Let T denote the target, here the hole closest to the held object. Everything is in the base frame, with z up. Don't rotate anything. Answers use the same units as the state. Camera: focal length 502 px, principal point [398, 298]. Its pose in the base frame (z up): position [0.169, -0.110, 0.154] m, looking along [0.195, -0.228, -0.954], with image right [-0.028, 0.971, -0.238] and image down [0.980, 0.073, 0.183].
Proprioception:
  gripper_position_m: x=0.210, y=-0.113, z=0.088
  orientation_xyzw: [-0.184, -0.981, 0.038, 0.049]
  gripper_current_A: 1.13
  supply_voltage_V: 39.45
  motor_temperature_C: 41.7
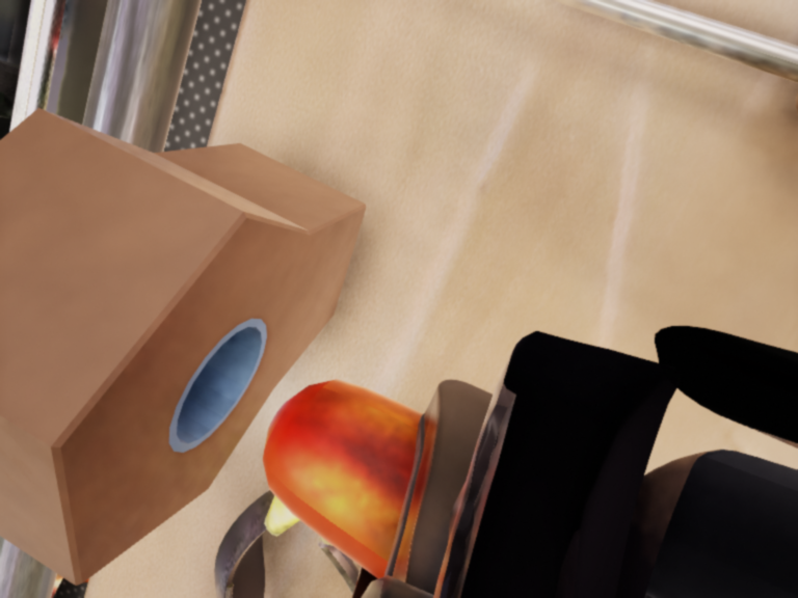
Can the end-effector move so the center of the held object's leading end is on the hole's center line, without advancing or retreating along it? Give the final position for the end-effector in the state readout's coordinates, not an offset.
x=0.217, y=-0.116, z=0.076
